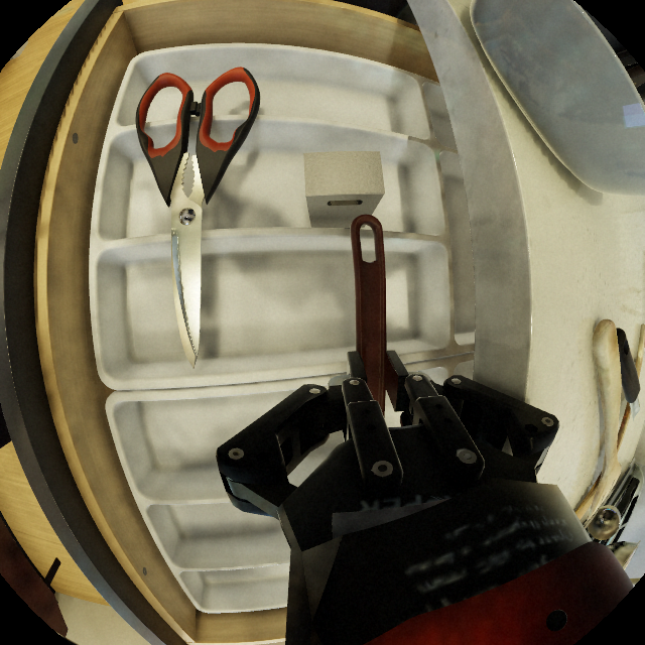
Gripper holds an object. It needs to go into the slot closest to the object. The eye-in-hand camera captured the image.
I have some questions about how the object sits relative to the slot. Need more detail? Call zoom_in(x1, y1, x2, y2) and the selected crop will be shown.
zoom_in(270, 170, 420, 320)
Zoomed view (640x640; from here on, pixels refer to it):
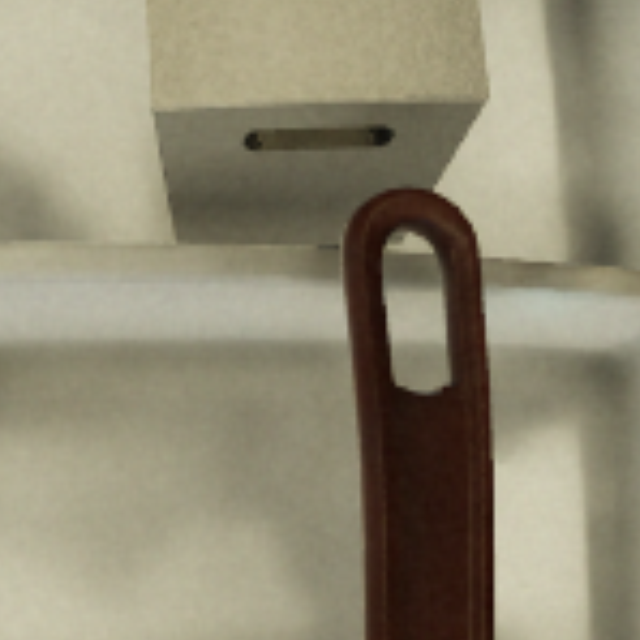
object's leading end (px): (405, 188)
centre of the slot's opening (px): (318, 138)
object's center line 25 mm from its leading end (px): (417, 359)
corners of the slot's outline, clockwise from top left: (243, 130), (398, 126), (389, 147), (242, 152)
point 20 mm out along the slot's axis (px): (328, 272)
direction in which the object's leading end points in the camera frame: [-0.05, -0.99, -0.10]
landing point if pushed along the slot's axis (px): (400, 137)
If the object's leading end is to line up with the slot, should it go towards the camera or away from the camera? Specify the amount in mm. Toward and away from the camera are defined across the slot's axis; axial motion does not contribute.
1.7 mm towards
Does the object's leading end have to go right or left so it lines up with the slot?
left
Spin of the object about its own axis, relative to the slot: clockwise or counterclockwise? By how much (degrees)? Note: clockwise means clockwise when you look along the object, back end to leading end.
8° clockwise
